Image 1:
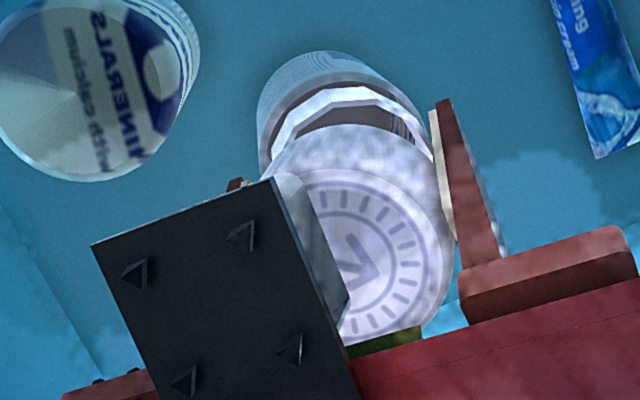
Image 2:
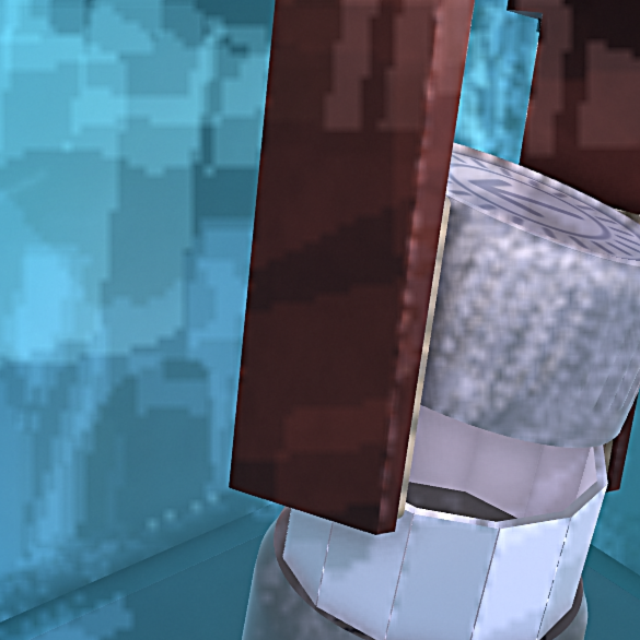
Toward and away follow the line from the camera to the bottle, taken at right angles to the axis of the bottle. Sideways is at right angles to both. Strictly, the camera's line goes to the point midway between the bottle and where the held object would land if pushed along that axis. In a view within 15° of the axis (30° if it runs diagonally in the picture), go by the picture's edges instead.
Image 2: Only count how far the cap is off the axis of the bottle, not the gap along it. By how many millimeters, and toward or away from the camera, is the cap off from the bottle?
7.1 mm away from the camera.

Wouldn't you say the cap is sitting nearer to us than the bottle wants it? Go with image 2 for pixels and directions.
No

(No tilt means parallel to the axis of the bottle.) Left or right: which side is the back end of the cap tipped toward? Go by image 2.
Right

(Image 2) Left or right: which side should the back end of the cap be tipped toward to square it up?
Left

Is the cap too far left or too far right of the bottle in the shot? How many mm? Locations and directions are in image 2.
Left, 2.3 mm

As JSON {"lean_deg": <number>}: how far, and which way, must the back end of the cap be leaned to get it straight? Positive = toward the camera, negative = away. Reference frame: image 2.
{"lean_deg": 12}

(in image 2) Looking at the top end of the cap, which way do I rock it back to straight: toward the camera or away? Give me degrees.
Toward the camera, 12°
